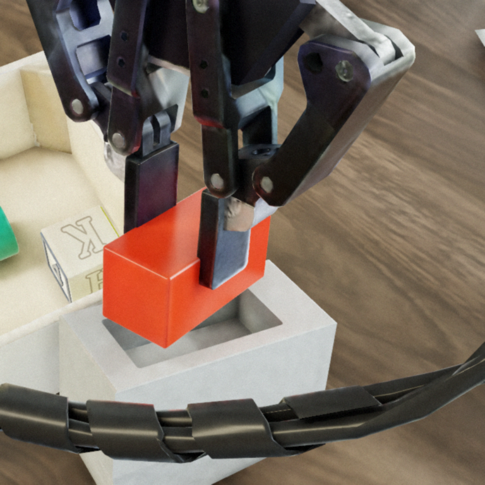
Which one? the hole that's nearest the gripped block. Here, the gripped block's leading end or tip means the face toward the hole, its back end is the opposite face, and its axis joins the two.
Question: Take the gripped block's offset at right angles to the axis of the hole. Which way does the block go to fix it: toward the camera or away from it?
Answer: Toward the camera, 1.1 mm.
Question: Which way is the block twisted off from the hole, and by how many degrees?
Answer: Counterclockwise, 23°
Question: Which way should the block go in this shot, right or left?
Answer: It should go right.
